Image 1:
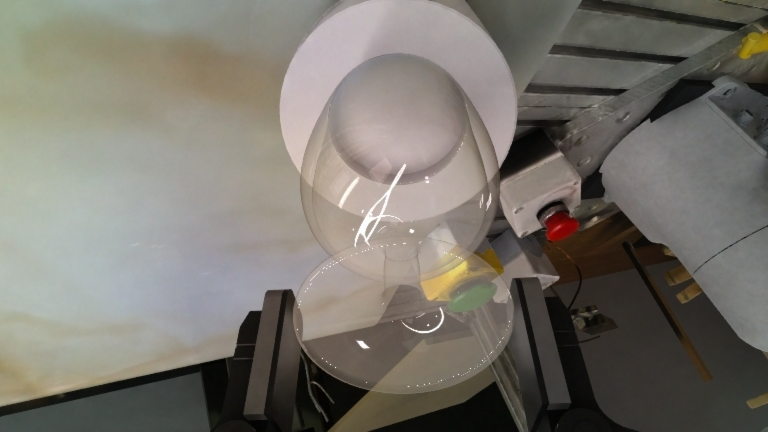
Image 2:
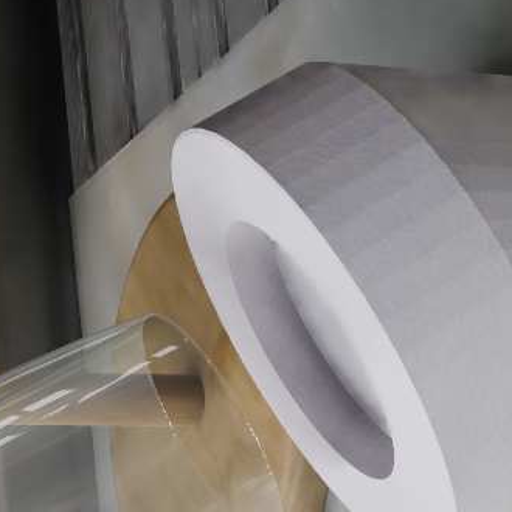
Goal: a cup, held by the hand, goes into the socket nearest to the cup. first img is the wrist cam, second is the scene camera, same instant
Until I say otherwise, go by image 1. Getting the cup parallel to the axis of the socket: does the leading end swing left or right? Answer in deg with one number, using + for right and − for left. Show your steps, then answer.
Leading end at x=397, y=124
50 mm back along its center line: x=399, y=173
If it were straight, that would be at x=397, y=169
The difference has a component of 1.2 px right
At about 2.3 px/mm, that's 1.2 / 2.3 = 0.5 mm
Its rear end leans asin(0.5 / 50) = 1° that way, so its leading end points left
=> +1
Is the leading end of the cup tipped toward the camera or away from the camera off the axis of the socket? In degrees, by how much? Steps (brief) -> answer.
Leading end at x=397, y=124
50 mm back along its center line: x=399, y=173
If it were straight, that would be at x=397, y=169
The difference has a component of 4.4 px away from the camera
At about 2.03 px/mm, that's 4.4 / 2.03 = 2.2 mm
Its rear end leans asin(2.2 / 50) = 3° that way, so its leading end points toward the camera
=> Toward, 3 degrees
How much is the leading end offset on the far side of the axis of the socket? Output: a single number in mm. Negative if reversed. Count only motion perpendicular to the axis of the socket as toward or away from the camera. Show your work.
Image 1: leading end at x=397, y=124, socket at x=397, y=124
Image 2: leading end at x=212, y=429, socket at x=308, y=351
Let g be the gap along the axis, d the offset away from image 1's camera, and s the offset to the right in image 1
s ≈ 0.1 mm
In image 1 it looks -0.1 mm out along the axis: 0.39 g + 0.92 d = -0.1
In image 2 it looks 33.6 mm out along the axis: 0.96 g - 0.25 d + 0.1 s = 33.6
Solving: g = 31.5 mm, d = -13.5 mm
=> -13.5
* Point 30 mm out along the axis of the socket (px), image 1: x=397, y=146
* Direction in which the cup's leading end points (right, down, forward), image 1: [0.01, -0.58, 0.81]
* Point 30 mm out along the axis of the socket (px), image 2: x=217, y=406
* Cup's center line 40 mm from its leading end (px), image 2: x=88, y=500
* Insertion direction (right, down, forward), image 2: [0.81, -0.49, 0.32]
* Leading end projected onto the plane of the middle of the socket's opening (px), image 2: x=306, y=371
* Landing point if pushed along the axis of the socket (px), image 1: x=398, y=102
